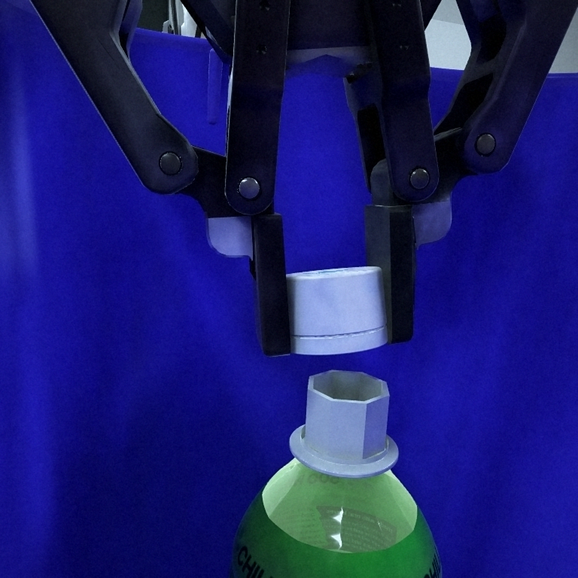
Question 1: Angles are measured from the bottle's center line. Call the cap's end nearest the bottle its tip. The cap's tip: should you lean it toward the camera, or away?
away

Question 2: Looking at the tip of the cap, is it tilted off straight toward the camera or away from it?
Toward

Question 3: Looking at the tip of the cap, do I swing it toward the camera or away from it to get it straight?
Away

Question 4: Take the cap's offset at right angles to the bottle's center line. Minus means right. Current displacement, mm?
4.6 mm

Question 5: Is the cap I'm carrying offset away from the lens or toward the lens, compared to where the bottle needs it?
It's offset toward the lens.

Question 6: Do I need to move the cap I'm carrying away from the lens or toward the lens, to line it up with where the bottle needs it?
I need to move it away from the lens.

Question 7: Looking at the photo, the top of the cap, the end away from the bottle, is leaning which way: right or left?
left

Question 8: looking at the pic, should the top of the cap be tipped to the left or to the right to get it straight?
right
